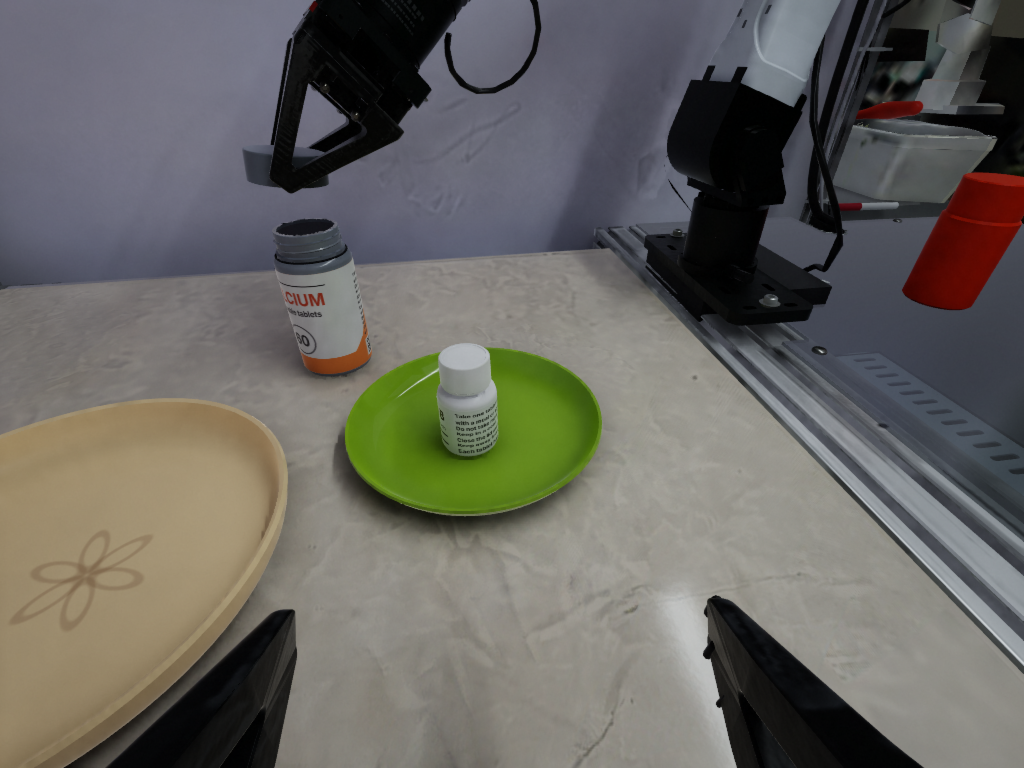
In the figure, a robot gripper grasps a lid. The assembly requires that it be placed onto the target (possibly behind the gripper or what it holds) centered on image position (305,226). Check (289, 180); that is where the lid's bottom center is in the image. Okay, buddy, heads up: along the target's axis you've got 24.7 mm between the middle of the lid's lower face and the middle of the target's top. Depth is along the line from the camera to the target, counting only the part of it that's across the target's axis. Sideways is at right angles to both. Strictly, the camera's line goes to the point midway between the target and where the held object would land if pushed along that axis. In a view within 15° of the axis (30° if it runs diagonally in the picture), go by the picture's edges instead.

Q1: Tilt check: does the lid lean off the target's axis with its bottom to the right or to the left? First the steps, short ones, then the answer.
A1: Bottom at (289, 180)
10 mm back along its center line: (286, 164)
If it were straight, that would be at (284, 164)
The difference has a component of 2.3 px to the right
At about 1.67 px/mm, that's 2.3 / 1.67 = 1.4 mm
Its back end leans asin(1.4 / 10) = 8° that way, so its bottom points to the left
Final answer: left
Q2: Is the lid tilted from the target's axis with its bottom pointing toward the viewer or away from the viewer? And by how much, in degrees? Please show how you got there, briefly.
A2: If it were straight, the lid would be seen about 79° from end-on
It's seen about 80° from end-on
Its back end leans 80 - 79 = 1° away from the viewer, so its bottom points toward the viewer
Final answer: toward, 1 deg
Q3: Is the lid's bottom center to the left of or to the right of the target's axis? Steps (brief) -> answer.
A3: Bottom at (289, 180), target at (305, 226)
Gap along the axis ≈ 24.7 mm
Pushed straight on, it lands at (299, 219)
Its miss has a component of 4.2 px to the left
Scale that way ≈ 1.59 px/mm
Offset = 4.2 / 1.59 = 2.6 mm
Final answer: left
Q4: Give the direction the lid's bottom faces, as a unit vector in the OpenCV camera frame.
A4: [-0.11, 0.85, 0.52]
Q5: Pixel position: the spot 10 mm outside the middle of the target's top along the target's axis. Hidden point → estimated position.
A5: (301, 210)
